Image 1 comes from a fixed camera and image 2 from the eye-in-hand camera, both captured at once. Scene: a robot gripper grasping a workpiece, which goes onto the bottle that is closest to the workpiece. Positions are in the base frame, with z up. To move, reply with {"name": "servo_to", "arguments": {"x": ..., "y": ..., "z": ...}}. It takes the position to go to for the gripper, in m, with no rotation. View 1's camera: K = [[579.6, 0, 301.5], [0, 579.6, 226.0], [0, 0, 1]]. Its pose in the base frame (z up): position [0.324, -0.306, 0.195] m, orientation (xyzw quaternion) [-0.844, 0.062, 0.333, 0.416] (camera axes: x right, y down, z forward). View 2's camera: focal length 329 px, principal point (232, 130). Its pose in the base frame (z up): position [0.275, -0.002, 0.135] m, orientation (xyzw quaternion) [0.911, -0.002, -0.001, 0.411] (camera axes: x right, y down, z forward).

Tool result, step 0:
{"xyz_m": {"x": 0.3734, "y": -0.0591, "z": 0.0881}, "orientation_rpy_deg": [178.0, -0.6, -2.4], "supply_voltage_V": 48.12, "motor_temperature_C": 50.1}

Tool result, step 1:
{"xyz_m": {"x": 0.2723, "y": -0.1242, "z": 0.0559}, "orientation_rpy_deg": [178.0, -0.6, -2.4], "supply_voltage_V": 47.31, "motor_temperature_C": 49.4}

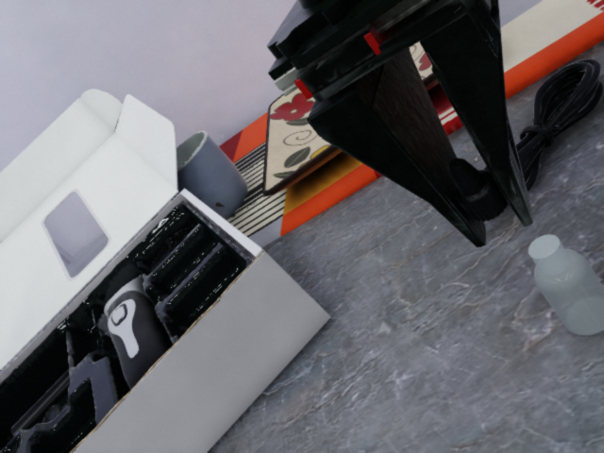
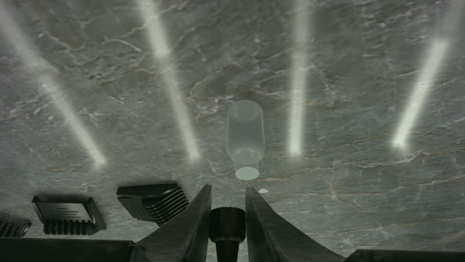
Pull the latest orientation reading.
[178.0, -0.6, -2.4]
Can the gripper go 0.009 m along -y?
{"name": "servo_to", "arguments": {"x": 0.2723, "y": -0.1332, "z": 0.0559}}
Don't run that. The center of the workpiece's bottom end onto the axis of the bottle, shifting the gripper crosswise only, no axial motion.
{"name": "servo_to", "arguments": {"x": 0.2816, "y": -0.1297, "z": 0.0559}}
